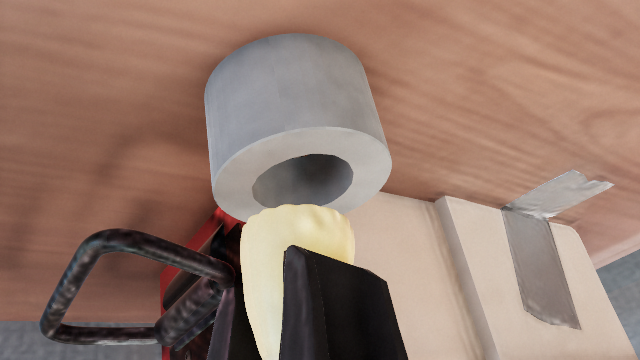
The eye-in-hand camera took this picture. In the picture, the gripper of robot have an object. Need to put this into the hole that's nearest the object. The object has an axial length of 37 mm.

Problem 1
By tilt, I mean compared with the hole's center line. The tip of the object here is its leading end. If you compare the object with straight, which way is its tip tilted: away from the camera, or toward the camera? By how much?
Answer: Away from the camera, 2 degrees
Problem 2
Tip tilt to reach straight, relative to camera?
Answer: 2° toward the camera.
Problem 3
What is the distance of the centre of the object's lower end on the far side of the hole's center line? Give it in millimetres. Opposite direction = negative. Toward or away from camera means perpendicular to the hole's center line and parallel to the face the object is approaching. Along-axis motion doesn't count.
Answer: -10
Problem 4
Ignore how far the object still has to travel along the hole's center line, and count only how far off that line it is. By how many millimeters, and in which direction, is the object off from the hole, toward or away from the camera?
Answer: 10 mm toward the camera
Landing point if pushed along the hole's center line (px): (288, 170)
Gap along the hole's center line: 20 mm
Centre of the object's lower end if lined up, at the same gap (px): (315, 241)
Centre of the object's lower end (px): (299, 229)
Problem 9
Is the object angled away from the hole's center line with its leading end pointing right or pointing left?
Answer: Right
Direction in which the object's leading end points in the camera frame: [0.01, -0.84, 0.54]
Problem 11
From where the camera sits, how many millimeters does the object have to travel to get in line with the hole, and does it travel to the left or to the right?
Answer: 4 mm, to the right
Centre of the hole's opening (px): (304, 184)
